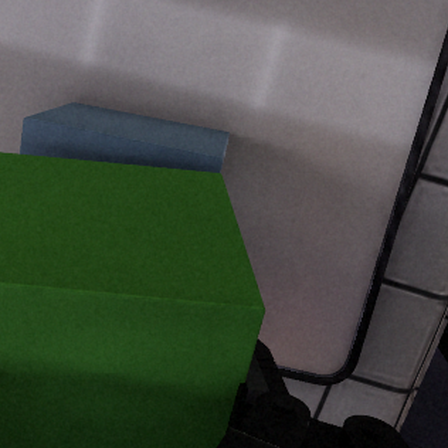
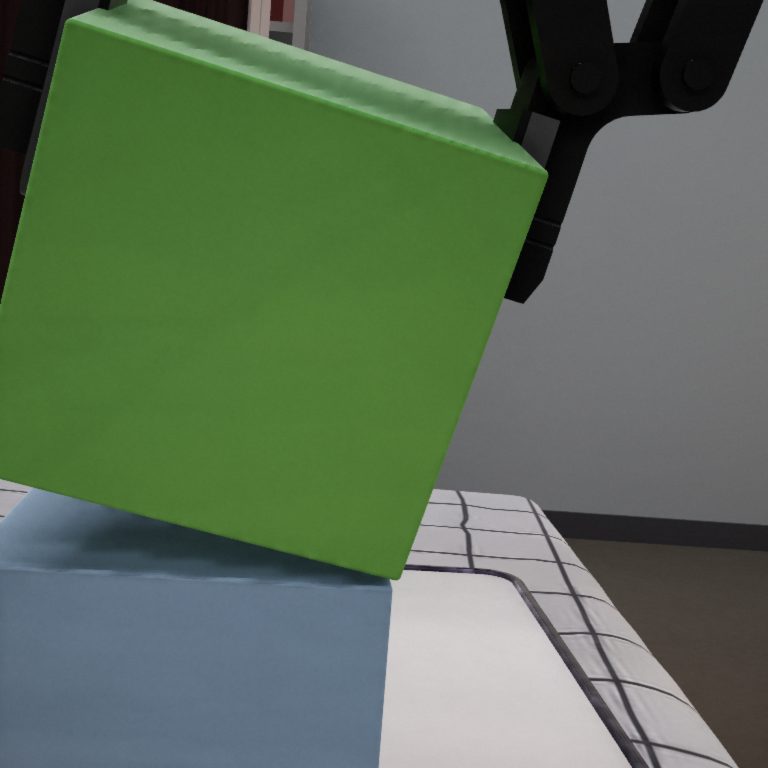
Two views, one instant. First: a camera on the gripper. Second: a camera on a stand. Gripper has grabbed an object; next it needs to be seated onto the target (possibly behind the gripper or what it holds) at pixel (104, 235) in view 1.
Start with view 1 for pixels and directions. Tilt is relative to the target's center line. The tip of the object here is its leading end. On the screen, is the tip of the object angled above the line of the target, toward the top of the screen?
Yes
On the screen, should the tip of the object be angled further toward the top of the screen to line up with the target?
No
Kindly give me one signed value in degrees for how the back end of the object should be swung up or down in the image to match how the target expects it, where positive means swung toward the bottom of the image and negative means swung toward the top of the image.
-14.5°
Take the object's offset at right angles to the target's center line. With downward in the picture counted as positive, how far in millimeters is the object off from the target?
+3.5 mm
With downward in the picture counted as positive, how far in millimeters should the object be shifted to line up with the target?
-3.5 mm
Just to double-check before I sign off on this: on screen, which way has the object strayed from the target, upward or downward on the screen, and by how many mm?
Downward, 3.5 mm
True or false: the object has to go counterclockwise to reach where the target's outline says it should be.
False.
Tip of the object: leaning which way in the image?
Left
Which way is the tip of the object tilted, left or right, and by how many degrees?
Left, 10.4 degrees
